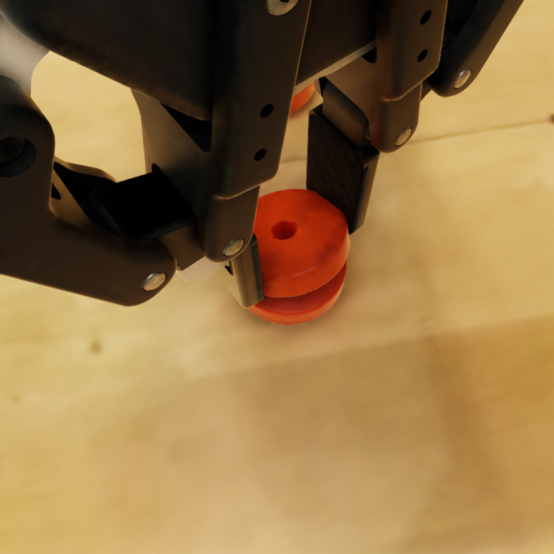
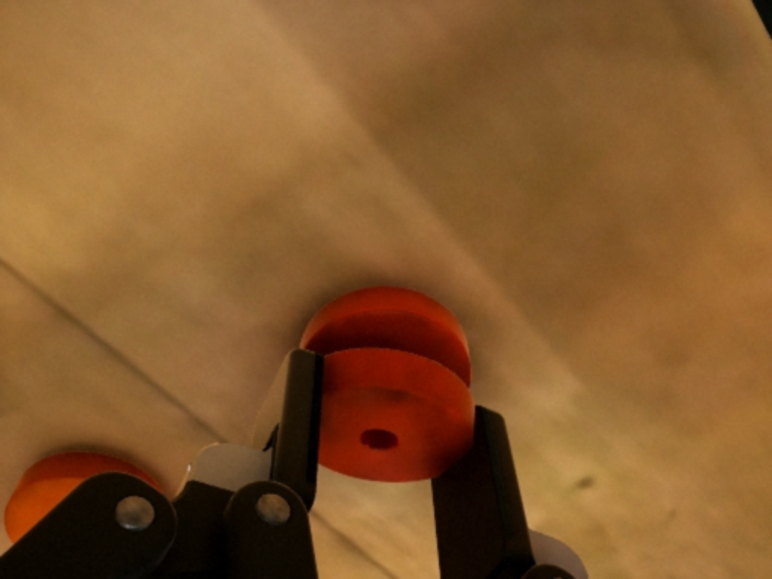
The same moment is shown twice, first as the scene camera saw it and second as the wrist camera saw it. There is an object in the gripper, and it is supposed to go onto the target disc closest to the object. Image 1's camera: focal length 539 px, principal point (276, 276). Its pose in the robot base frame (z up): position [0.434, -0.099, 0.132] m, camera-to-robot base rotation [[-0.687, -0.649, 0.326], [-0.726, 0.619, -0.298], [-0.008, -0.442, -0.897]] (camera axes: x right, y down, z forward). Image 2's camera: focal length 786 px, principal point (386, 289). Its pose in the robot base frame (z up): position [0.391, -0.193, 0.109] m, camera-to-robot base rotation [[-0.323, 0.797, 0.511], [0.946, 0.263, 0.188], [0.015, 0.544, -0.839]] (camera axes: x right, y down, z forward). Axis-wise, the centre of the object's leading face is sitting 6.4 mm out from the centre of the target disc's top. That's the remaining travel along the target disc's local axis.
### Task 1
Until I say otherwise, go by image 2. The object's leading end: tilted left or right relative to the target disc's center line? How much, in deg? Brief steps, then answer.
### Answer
Leading end at (383, 400)
10 mm back along its center line: (378, 443)
If it were straight, that would be at (384, 434)
The difference has a component of 6.1 px left
At about 5.12 px/mm, that's 6.1 / 5.12 = 1.2 mm
Its rear end leans asin(1.2 / 10) = 7° that way, so its leading end points right
So: right, 7°
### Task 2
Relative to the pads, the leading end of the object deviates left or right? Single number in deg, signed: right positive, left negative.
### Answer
0
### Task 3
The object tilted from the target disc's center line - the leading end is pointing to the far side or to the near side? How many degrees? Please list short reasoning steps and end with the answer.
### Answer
If it were straight, the object would be seen about 41° from end-on
It's seen about 57° from end-on
Its rear end leans 57 - 41 = 16° to the far side, so its leading end points to the near side
So: near side, 16°
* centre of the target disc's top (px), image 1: (288, 260)
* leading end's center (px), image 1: (289, 250)
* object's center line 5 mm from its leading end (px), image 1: (286, 239)
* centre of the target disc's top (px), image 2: (384, 381)
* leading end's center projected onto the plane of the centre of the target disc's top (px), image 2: (383, 380)
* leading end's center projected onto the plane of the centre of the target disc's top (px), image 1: (289, 260)
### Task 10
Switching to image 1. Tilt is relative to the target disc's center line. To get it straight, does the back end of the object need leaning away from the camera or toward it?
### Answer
Toward the camera
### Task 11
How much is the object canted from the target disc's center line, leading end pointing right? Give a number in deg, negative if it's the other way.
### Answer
11
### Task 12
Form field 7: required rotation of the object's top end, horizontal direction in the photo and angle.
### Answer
Right, 11°
